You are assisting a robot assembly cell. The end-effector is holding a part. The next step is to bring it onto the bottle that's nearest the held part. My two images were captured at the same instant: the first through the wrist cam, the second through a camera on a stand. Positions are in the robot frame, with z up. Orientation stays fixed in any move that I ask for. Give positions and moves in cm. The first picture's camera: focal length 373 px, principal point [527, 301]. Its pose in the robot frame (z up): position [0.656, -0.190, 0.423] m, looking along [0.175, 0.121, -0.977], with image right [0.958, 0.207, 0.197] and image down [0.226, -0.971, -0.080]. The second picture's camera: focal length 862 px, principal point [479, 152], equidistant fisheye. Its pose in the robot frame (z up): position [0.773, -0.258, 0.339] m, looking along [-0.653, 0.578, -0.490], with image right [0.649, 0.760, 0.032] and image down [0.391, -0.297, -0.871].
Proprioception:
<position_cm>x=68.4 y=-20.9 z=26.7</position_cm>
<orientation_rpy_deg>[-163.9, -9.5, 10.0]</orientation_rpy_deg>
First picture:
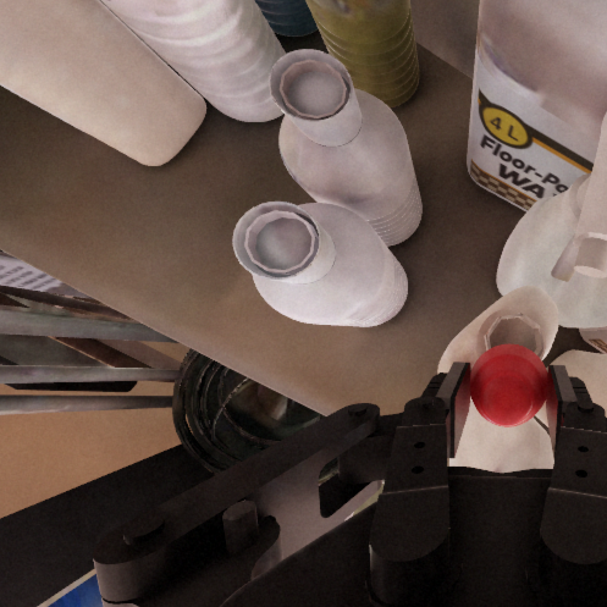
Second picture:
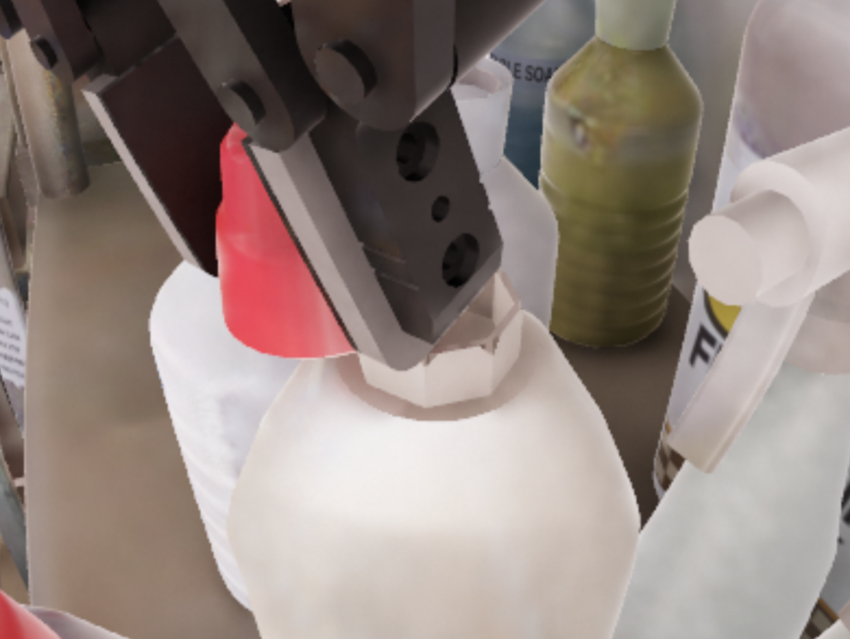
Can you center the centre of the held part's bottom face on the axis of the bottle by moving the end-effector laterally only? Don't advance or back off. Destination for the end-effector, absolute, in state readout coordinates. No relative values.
x=68.5 y=-19.1 z=26.7
